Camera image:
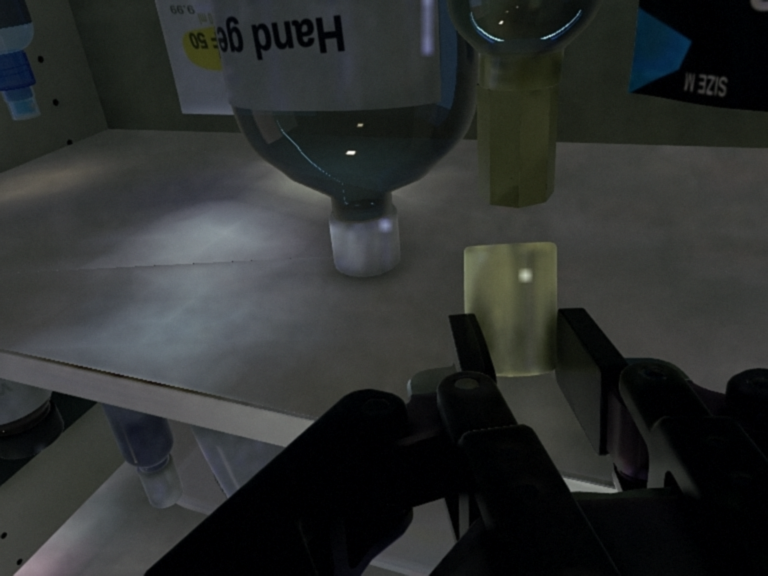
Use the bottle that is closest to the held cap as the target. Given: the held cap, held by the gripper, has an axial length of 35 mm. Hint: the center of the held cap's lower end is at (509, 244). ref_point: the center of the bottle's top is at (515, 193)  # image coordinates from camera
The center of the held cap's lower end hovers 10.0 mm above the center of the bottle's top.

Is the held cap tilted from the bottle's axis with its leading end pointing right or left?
Left
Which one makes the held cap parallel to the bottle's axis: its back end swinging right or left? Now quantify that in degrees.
Left, 2.8°
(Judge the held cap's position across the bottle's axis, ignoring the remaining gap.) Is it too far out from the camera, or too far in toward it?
Too far in toward the camera, 11.9 mm.
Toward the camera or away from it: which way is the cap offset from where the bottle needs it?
Toward
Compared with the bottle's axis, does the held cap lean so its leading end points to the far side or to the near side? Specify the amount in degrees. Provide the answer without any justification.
Far side, 27.3°
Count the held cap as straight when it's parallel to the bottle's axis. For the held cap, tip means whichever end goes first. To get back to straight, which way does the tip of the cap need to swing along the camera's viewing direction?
Toward the camera
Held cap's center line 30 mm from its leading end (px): (513, 353)
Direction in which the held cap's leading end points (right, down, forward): [-0.05, -1.00, -0.04]
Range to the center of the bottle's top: 18.2 cm
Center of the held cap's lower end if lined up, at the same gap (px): (515, 226)
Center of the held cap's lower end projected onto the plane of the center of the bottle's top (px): (509, 210)
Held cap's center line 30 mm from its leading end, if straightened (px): (508, 334)
